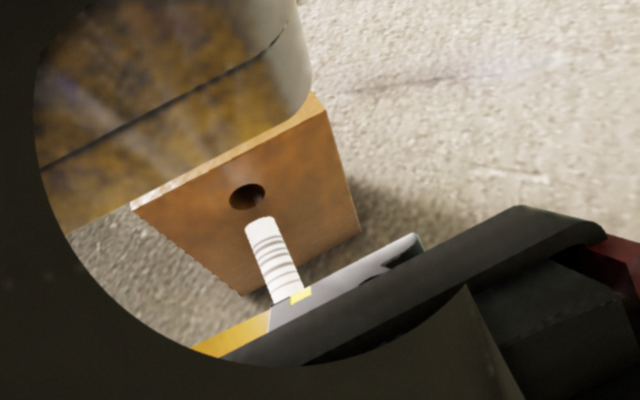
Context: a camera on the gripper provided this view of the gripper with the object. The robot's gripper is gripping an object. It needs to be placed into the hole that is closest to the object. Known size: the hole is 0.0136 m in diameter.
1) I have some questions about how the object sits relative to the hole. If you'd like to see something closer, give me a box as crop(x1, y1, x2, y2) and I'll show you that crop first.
crop(200, 160, 360, 320)
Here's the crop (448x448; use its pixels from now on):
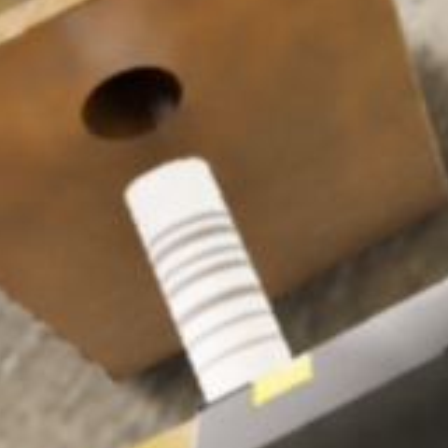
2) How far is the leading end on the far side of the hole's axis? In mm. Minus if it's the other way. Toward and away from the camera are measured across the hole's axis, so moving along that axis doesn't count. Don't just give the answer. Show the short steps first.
Leading end at (166, 181), hole at (132, 104)
Gap along the axis ≈ 13.0 mm
Pushed straight in, it lands at (134, 107)
Its miss has a component of 3.8 px farther from the camera
Scale that way ≈ 4.89 px/mm
Offset = 3.8 / 4.89 = 0.8 mm
Answer: 0.8
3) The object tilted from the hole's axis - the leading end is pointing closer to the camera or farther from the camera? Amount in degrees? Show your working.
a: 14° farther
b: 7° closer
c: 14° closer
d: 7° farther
If it were straight, the object would be seen about 55° from end-on
It's seen about 69° from end-on
Its tail end leans 69 - 55 = 14° farther from the camera, so its leading end points closer to the camera
Answer: c
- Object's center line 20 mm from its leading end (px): (228, 326)
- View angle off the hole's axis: 50°
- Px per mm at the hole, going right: 7.7
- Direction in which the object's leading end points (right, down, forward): [-0.42, -0.84, 0.35]
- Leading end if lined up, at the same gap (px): (165, 178)
